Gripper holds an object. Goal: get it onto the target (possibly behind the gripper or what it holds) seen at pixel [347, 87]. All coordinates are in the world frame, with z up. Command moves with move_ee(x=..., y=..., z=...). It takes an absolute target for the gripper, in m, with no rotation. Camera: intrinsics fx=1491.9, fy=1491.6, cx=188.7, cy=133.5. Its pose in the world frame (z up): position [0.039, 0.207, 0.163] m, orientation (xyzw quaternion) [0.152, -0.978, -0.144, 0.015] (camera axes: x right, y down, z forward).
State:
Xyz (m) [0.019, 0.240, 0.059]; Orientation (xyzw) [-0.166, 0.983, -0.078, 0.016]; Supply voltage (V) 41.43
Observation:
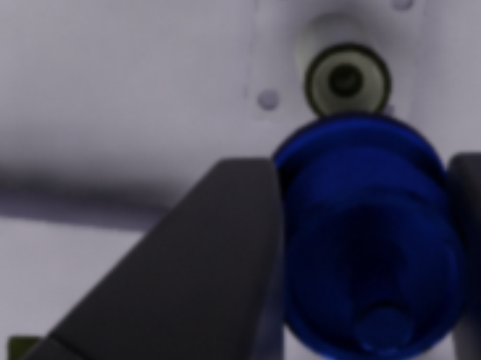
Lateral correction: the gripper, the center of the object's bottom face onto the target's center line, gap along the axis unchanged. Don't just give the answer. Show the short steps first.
Now at [0.019, 0.240, 0.059]
Move by [-0.002, -0.001, 0.000]
x: 0.019 - 0.002 = 0.017
y: 0.240 - 0.001 = 0.239
z: 0.059 + 0.000 = 0.059
Final answer: move_ee(x=0.017, y=0.239, z=0.059)
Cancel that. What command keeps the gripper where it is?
move_ee(x=0.019, y=0.240, z=0.059)
